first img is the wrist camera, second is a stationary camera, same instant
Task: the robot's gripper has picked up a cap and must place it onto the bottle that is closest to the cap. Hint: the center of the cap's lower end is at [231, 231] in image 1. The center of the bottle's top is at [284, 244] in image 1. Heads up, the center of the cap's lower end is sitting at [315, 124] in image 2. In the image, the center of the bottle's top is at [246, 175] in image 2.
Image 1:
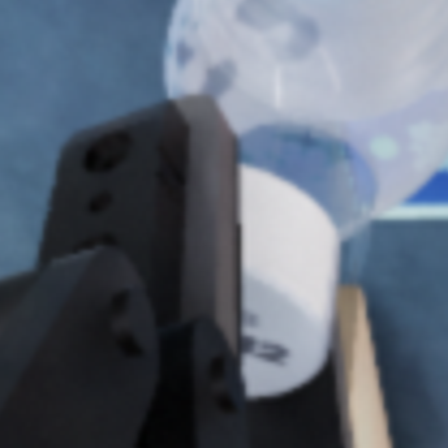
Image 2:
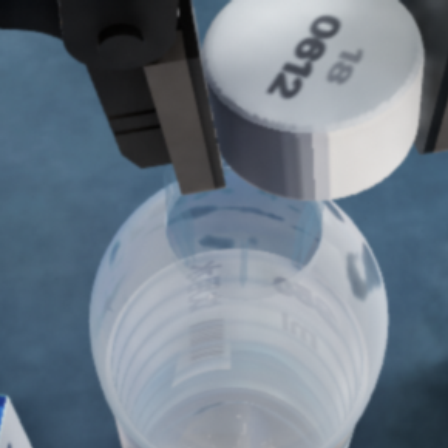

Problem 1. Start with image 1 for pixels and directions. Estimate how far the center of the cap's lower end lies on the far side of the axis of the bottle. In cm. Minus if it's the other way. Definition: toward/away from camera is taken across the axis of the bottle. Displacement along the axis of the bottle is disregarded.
-0.8
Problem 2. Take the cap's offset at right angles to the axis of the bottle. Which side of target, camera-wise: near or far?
Near.
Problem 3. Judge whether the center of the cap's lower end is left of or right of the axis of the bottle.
Left
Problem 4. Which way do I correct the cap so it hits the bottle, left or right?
right
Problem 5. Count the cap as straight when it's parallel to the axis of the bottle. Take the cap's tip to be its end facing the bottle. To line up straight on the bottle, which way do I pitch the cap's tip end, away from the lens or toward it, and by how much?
Away from the lens, 7°
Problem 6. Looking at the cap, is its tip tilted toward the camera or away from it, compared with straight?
toward
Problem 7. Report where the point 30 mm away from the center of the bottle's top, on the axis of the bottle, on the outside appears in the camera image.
[252, 426]
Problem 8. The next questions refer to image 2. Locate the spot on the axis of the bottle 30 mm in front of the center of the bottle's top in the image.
[253, 31]
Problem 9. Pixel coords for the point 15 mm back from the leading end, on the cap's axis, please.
[311, 49]
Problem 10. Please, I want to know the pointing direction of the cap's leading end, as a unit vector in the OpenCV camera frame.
[0.04, 0.50, 0.87]
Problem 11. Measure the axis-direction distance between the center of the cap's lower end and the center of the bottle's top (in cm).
0.7 cm
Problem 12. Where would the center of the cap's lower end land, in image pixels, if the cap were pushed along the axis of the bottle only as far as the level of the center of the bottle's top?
[311, 154]
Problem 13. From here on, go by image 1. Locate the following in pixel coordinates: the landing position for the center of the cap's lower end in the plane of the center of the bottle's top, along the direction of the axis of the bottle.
[240, 194]
